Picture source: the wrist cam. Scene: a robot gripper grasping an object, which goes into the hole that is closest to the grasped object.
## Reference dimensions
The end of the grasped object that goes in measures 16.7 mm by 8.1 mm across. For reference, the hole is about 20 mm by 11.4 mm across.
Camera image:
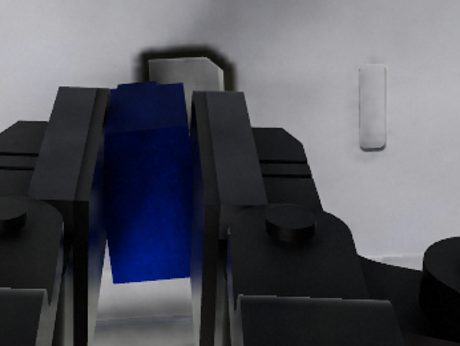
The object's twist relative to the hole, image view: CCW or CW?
CCW
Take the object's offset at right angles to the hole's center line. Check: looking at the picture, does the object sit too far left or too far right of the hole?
Too far left
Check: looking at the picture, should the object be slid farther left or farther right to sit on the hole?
Farther right
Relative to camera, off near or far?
Near
